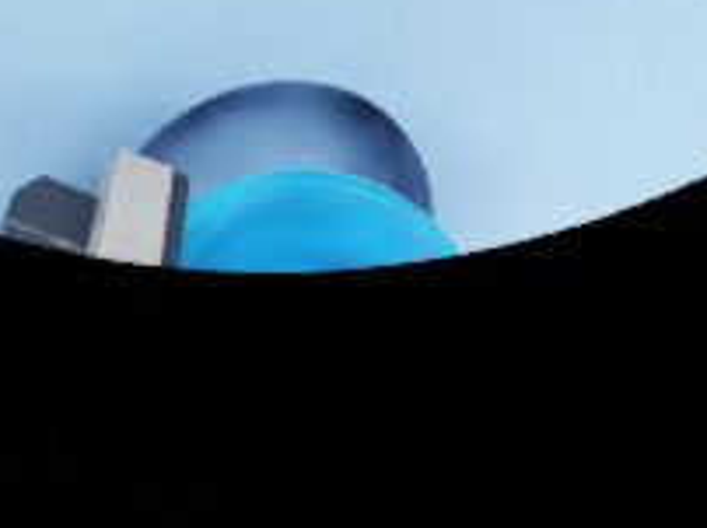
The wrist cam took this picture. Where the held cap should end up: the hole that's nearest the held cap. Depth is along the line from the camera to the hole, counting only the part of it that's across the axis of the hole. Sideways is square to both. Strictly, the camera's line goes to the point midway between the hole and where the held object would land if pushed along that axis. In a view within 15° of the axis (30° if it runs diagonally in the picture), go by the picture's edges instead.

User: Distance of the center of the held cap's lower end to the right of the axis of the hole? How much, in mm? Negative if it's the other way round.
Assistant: -1.4

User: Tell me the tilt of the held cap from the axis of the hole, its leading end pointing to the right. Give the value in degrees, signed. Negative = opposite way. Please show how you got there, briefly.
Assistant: Leading end at [301, 329]
10 mm back along its center line: [302, 387]
If it were straight, that would be at [339, 387]
The difference has a component of 30.9 px to the left
At about 11.58 px/mm, that's 30.9 / 11.58 = 2.7 mm
Its tail end leans asin(2.7 / 10) = 16° that way, so its leading end points to the right
Answer: 16

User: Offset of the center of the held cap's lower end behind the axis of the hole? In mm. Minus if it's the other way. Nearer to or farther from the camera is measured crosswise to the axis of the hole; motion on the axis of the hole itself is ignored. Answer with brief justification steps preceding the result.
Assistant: Leading end at [301, 329], hole at [266, 246]
Gap along the axis ≈ 10.4 mm
Pushed straight in, it lands at [265, 274]
Its miss has a component of 22.6 px away from the viewer
Scale that way ≈ 8.72 px/mm
Offset = 22.6 / 8.72 = 2.6 mm
Answer: 2.6

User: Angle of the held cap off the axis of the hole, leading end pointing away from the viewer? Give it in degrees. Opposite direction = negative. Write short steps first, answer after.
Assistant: Leading end at [301, 329]
10 mm back along its center line: [302, 387]
If it were straight, that would be at [339, 387]
The difference has a component of 16.6 px toward the viewer
At about 9.08 px/mm, that's 16.6 / 9.08 = 1.8 mm
Its tail end leans asin(1.8 / 10) = 10° that way, so its leading end points away from the viewer
Answer: 10

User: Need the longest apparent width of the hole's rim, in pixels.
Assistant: 357 px

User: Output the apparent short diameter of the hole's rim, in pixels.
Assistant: 298 px

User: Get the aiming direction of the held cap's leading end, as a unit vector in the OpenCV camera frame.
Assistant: [0.02, -0.48, 0.88]

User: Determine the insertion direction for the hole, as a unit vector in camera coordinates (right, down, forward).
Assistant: [-0.30, -0.49, 0.82]
